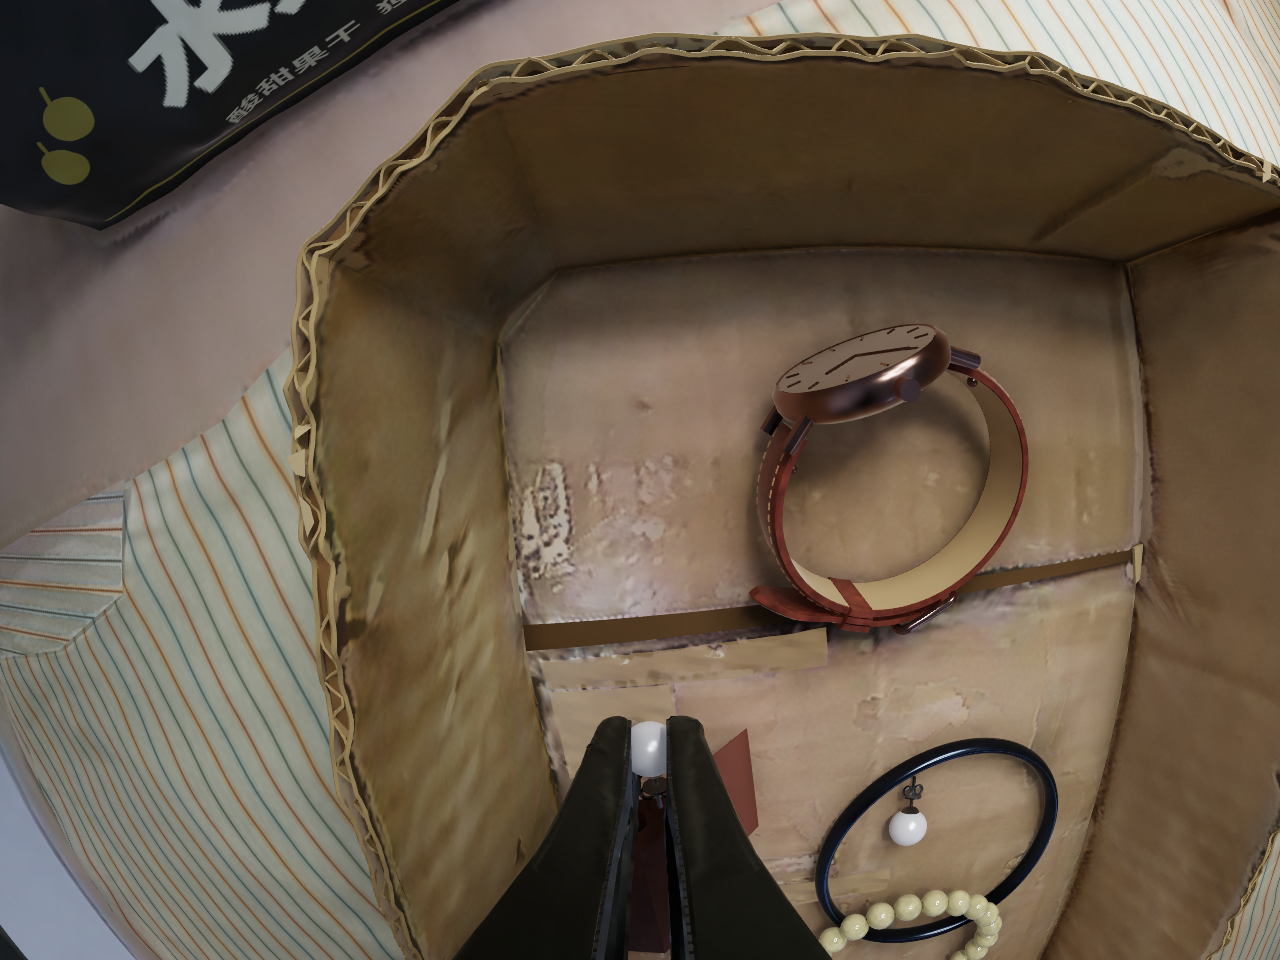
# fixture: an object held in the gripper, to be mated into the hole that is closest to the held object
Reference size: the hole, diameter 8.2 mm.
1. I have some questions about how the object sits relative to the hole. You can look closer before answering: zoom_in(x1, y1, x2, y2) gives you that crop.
zoom_in(550, 650, 760, 860)
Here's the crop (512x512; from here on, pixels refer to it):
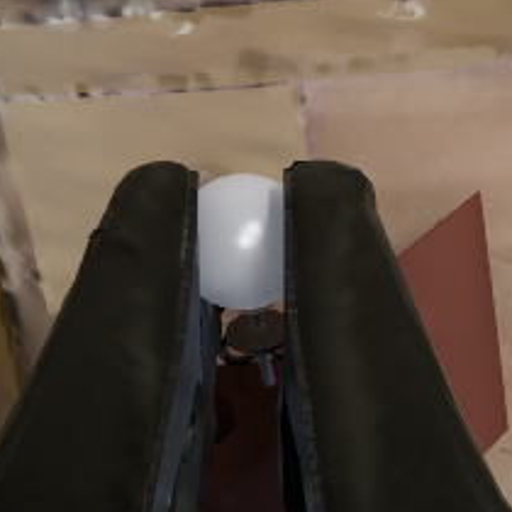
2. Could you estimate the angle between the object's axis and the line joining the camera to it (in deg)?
48°
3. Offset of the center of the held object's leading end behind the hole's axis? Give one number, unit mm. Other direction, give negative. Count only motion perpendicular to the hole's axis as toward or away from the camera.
-2.3
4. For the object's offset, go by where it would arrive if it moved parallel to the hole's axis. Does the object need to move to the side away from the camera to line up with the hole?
Yes
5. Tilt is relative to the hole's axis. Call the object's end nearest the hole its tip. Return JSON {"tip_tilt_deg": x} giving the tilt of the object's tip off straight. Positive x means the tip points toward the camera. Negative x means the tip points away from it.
{"tip_tilt_deg": -6}
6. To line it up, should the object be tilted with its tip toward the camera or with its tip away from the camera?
Tilt it 6° with its tip toward the camera.
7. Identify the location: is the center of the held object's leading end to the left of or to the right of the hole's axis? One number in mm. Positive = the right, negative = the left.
6.6
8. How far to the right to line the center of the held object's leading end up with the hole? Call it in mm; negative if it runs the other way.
-6.6
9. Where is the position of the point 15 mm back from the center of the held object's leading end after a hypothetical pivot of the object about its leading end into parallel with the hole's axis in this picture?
(234, 214)
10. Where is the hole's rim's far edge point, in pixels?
(178, 391)
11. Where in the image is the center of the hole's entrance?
(183, 421)
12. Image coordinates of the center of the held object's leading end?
(269, 384)
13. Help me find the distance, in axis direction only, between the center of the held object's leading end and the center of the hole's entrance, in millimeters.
3.5 mm
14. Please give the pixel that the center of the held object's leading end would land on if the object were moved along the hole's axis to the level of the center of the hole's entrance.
(276, 421)
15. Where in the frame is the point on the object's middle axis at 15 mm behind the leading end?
(239, 224)
